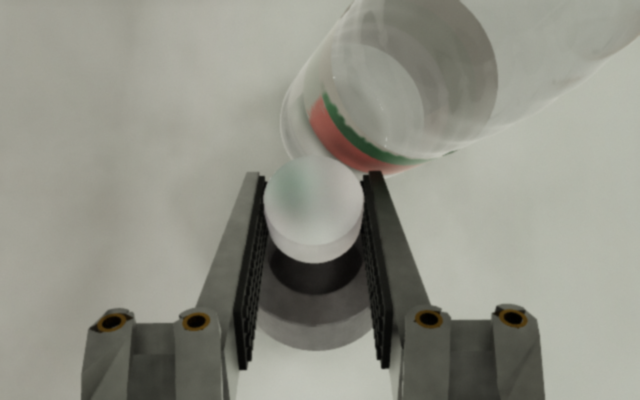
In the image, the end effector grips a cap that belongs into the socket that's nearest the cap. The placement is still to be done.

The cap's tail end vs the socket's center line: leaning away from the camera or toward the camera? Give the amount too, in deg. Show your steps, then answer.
Leading end at (314, 220)
10 mm back along its center line: (314, 209)
If it were straight, that would be at (313, 203)
The difference has a component of 4.8 px toward the camera
At about 2.39 px/mm, that's 4.8 / 2.39 = 2.0 mm
Its tail end leans asin(2.0 / 10) = 12° that way, so its leading end points away from the camera
Answer: Toward, 12°

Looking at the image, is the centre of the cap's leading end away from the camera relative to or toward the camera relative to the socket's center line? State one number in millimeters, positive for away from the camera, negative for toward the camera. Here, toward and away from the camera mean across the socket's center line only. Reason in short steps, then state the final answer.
Leading end at (314, 220), socket at (315, 251)
Gap along the axis ≈ 17.9 mm
Pushed straight in, it lands at (315, 246)
Its miss has a component of 4.4 px away from the camera
Scale that way ≈ 2.26 px/mm
Offset = 4.4 / 2.26 = 1.9 mm
Answer: 1.9
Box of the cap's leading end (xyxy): [268, 179, 360, 264]
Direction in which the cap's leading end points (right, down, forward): [0.00, 0.42, 0.91]
